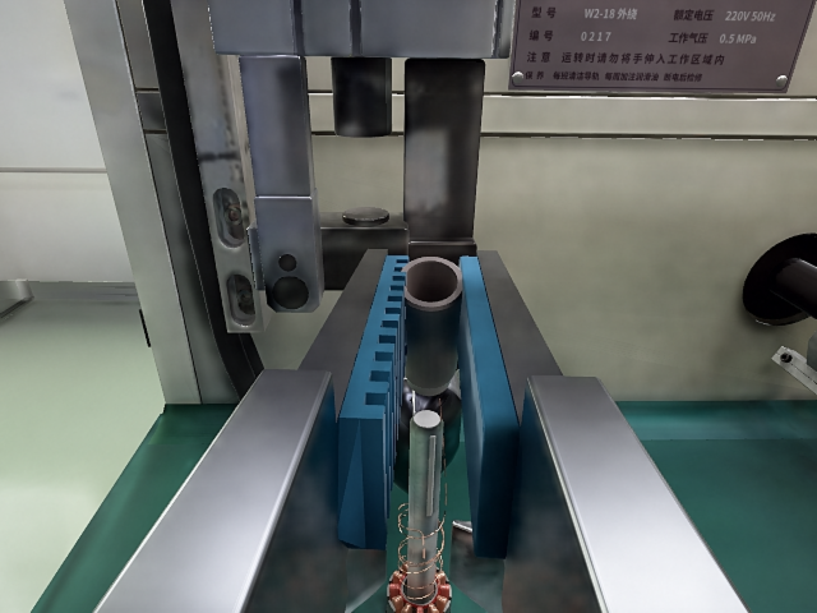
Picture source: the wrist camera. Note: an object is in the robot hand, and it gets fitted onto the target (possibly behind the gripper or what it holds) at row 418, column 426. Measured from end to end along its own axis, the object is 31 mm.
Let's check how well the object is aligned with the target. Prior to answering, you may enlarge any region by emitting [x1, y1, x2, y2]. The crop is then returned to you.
[320, 210, 590, 480]
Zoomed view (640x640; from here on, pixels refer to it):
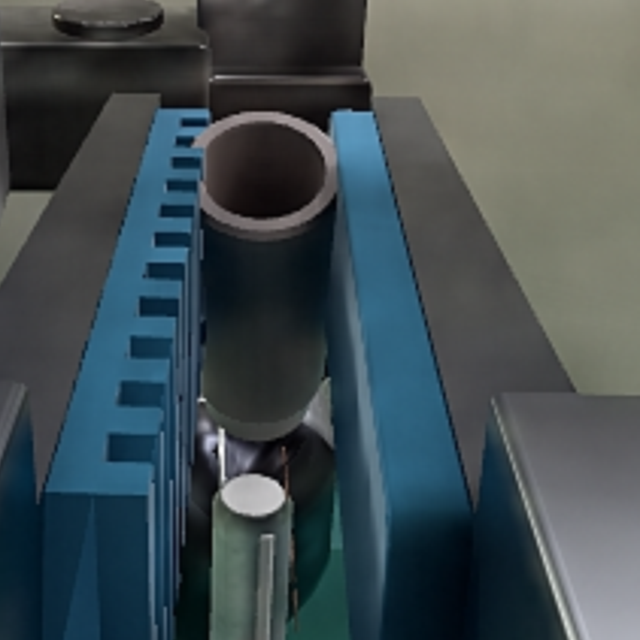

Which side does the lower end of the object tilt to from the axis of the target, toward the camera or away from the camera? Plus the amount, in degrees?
27 deg away

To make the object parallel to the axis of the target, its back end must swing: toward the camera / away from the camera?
away

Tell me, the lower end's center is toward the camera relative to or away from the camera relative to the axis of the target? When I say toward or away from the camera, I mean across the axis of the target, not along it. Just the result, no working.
toward

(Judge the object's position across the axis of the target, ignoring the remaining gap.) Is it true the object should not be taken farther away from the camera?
No

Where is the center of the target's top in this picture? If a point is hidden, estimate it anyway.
(253, 494)

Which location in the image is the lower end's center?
(257, 393)

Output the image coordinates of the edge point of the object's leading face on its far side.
(258, 346)

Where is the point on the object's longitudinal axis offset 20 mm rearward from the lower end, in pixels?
(260, 260)

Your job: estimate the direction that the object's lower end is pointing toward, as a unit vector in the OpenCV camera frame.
[0.02, 0.60, 0.80]

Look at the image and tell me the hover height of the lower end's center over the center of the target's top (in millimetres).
12.5

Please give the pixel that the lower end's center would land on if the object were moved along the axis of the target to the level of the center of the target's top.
(253, 507)

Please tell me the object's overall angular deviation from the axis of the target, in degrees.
27
